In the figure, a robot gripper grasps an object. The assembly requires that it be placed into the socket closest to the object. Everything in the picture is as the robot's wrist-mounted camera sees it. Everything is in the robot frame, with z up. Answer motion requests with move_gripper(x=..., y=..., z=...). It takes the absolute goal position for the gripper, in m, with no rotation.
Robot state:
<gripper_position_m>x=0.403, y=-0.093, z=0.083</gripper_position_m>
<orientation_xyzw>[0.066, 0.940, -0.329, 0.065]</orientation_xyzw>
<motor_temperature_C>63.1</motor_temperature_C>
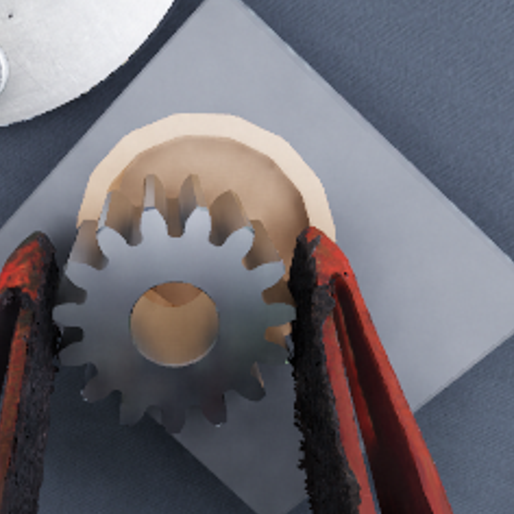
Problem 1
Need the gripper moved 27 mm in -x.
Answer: move_gripper(x=0.376, y=-0.093, z=0.083)
